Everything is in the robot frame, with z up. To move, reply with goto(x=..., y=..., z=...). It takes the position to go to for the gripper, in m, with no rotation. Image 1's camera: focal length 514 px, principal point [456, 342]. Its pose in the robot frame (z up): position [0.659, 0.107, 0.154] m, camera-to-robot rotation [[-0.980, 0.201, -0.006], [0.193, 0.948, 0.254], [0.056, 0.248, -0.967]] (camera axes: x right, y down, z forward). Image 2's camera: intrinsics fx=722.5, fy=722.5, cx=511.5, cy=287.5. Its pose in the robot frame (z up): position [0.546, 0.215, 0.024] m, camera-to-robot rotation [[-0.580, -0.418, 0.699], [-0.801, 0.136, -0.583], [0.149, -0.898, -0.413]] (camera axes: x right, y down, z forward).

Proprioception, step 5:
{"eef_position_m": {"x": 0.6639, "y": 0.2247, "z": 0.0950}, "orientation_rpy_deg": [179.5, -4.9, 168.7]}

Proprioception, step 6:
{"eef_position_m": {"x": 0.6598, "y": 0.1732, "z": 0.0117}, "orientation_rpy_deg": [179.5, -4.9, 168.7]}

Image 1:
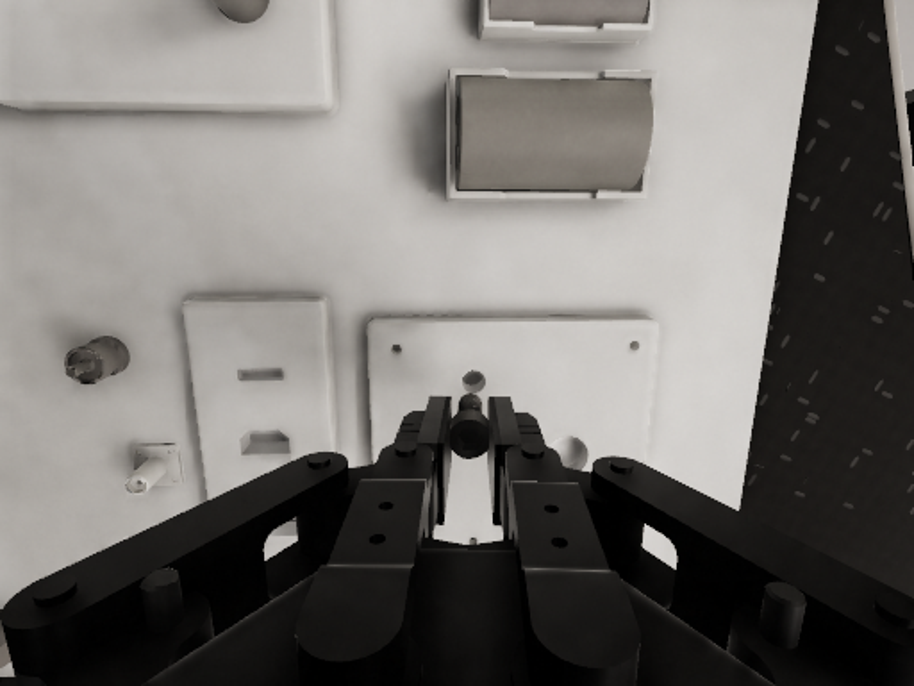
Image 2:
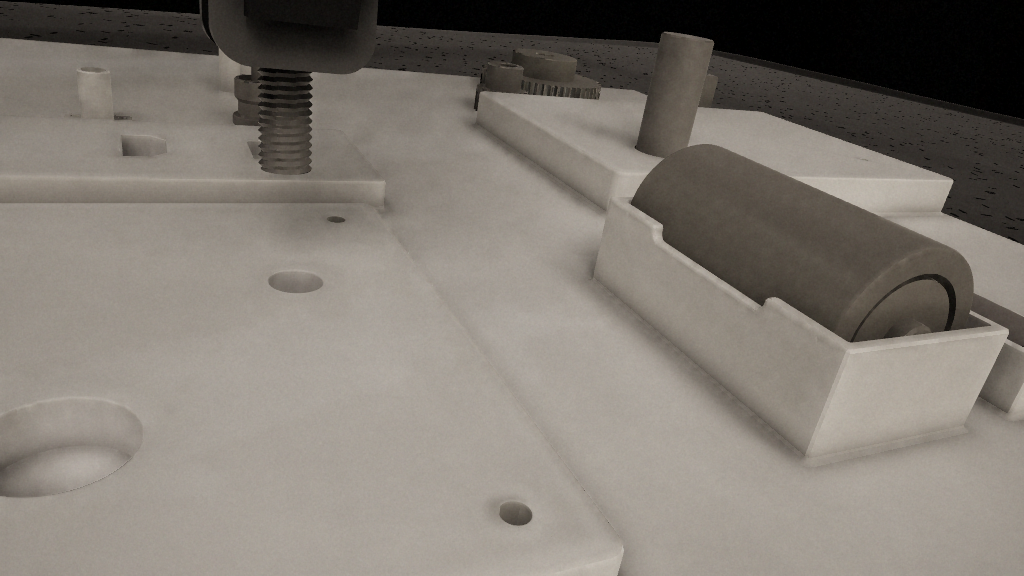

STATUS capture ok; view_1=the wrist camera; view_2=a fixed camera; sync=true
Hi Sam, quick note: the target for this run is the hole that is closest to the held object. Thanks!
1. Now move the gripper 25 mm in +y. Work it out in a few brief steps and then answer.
Now at {"x": 0.6598, "y": 0.1732, "z": 0.0117}
Move by {"x": 0.0000, "y": 0.0250, "z": 0.0000}
x: 0.6598 + 0.0000 = 0.6598
y: 0.1732 + 0.0250 = 0.1982
z: 0.0117 + 0.0000 = 0.0117
=> goto(x=0.6598, y=0.1982, z=0.0117)
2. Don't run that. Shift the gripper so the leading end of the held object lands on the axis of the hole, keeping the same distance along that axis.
goto(x=0.6567, y=0.1721, z=0.0117)
